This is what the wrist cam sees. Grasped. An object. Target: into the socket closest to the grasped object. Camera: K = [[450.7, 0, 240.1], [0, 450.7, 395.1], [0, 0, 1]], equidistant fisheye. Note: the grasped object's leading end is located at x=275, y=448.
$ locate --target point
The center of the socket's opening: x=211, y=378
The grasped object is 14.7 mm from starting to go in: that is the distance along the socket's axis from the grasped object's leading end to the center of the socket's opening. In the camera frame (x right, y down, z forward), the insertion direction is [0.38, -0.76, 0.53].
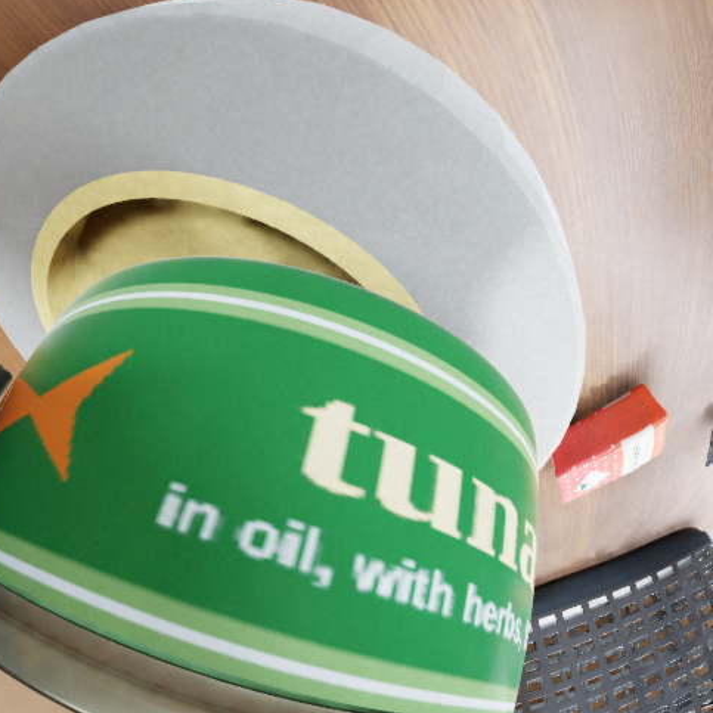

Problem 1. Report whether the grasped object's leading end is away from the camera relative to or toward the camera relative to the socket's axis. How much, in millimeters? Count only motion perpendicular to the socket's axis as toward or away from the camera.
Toward, 14 mm
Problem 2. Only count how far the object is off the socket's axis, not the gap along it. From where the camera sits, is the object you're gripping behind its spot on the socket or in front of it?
In front
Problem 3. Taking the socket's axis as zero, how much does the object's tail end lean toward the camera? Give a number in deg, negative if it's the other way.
0.0
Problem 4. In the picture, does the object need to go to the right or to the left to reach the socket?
It needs to go to the left.
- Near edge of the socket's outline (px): x=267, y=217
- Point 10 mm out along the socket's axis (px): x=188, y=419
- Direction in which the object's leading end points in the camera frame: [0.30, -0.79, 0.53]
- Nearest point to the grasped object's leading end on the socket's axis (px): x=177, y=440
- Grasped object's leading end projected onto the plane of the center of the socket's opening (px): x=305, y=375
